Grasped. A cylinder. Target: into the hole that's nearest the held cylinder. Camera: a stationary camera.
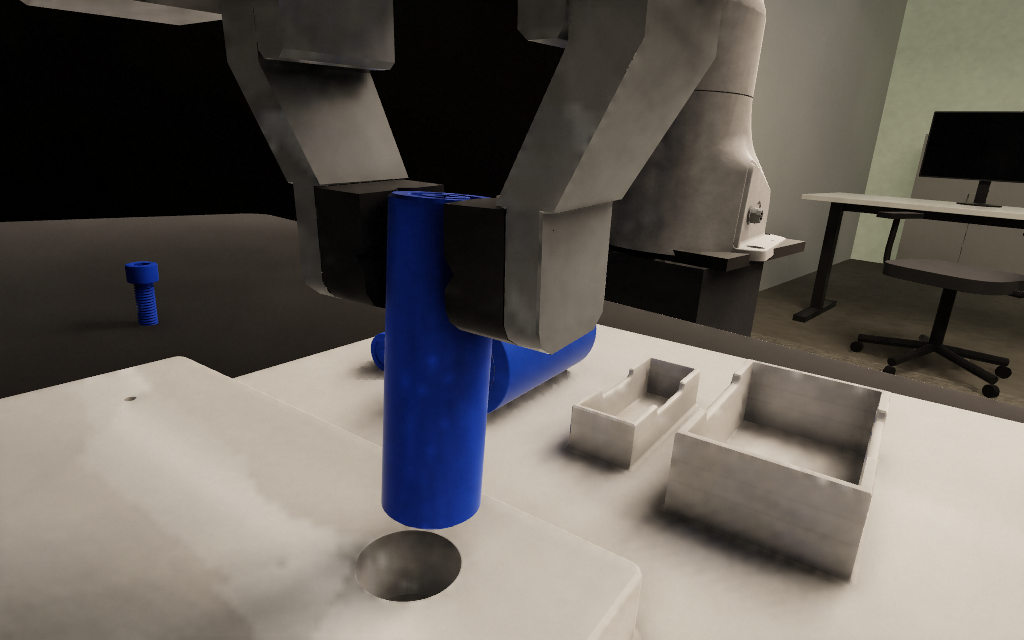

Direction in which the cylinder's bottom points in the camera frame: [-0.08, 0.96, 0.26]
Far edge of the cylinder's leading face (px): (431, 476)
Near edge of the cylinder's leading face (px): (431, 531)
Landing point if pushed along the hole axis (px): (430, 549)
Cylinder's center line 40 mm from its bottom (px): (442, 260)

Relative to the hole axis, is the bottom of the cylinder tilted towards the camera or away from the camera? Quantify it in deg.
Towards, 1.1°

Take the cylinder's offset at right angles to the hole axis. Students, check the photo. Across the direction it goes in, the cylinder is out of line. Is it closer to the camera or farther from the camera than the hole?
Farther

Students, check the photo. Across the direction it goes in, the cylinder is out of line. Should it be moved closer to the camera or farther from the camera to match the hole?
Closer
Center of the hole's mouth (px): (409, 562)
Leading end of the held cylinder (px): (431, 501)

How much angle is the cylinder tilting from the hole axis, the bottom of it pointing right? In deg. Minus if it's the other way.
-1.3

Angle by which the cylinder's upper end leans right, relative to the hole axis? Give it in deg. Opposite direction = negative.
1.3
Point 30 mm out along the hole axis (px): (410, 392)
